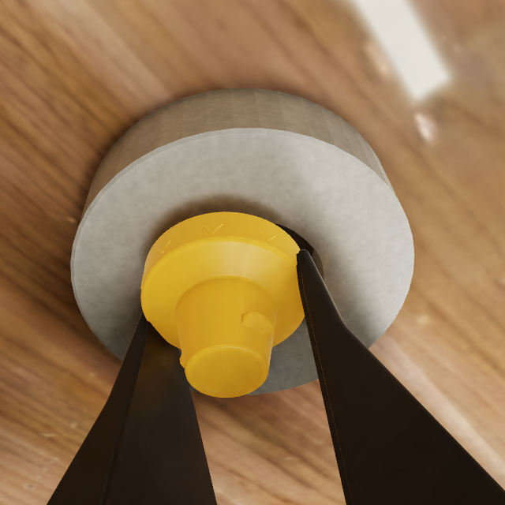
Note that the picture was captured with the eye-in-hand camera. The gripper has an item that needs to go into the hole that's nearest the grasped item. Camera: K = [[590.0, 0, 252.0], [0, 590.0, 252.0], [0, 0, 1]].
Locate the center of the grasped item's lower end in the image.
(225, 276)
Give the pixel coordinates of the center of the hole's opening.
(245, 286)
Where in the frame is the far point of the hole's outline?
(247, 342)
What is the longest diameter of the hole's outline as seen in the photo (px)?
160
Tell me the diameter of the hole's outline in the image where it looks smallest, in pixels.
121
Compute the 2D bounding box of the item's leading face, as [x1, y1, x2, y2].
[144, 211, 305, 330]
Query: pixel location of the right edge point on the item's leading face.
(305, 272)
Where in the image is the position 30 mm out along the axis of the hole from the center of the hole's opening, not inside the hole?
(251, 370)
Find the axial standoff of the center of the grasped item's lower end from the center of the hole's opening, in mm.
7
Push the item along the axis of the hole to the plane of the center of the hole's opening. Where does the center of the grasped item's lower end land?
(224, 258)
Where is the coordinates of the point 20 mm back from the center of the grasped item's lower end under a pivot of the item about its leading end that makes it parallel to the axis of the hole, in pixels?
(227, 332)
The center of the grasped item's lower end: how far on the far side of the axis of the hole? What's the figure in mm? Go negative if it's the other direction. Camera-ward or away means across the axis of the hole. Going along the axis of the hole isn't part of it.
-10
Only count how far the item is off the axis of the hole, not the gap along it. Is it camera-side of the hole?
Yes.
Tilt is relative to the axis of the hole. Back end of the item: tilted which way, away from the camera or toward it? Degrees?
Away from the camera, 3°
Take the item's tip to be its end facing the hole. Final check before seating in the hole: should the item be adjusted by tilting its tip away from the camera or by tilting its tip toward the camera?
It should be adjusted by tilting its tip 3° away from the camera.
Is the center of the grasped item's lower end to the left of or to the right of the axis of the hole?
Left
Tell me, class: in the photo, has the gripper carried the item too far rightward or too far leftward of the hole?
It has carried it too far leftward.
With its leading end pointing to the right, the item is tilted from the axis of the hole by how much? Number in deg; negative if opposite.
1
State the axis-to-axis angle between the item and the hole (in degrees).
3
